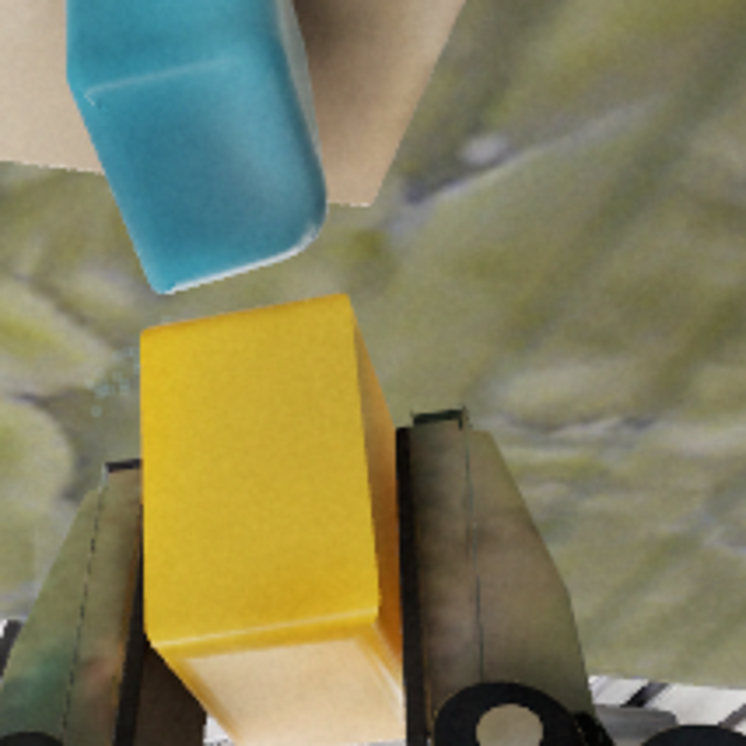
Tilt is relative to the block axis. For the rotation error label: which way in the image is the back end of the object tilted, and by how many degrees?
Left, 2°
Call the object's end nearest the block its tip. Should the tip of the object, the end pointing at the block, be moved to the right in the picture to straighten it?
No
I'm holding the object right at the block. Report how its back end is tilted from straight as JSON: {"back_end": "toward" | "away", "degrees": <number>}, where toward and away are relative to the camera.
{"back_end": "away", "degrees": 7}
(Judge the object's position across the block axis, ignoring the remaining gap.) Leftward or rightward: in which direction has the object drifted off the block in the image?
Rightward
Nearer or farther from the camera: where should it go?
nearer
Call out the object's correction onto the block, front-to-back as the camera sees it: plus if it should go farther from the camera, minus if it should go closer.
-12.3 mm
